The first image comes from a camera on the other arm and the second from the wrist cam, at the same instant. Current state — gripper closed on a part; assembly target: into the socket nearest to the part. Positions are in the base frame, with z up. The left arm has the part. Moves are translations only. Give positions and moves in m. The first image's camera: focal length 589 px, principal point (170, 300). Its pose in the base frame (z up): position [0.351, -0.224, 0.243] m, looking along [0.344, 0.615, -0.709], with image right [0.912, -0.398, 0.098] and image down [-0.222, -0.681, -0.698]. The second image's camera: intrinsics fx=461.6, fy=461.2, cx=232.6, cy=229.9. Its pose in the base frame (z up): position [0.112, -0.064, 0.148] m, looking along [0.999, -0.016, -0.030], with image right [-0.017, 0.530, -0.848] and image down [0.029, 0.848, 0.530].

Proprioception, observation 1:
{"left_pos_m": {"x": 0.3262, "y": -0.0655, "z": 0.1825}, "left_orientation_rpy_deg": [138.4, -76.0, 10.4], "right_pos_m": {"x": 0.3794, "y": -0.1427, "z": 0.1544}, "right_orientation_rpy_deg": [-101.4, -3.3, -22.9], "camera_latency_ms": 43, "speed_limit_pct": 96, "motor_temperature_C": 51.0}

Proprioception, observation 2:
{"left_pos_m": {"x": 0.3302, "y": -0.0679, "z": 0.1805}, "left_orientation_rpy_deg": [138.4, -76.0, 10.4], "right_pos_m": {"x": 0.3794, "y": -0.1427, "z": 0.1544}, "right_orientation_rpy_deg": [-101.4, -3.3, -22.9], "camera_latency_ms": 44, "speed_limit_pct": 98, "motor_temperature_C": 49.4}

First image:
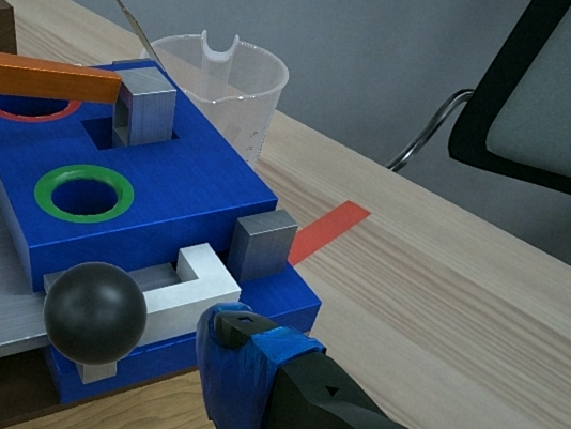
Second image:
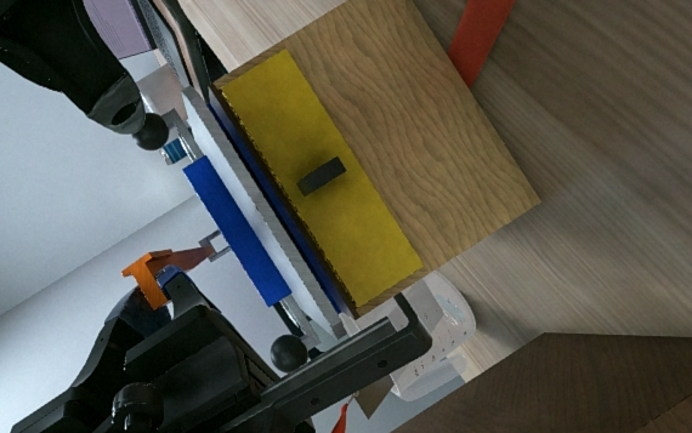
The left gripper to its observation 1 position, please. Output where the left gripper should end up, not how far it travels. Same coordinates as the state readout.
{"x": 0.3262, "y": -0.0655, "z": 0.1825}
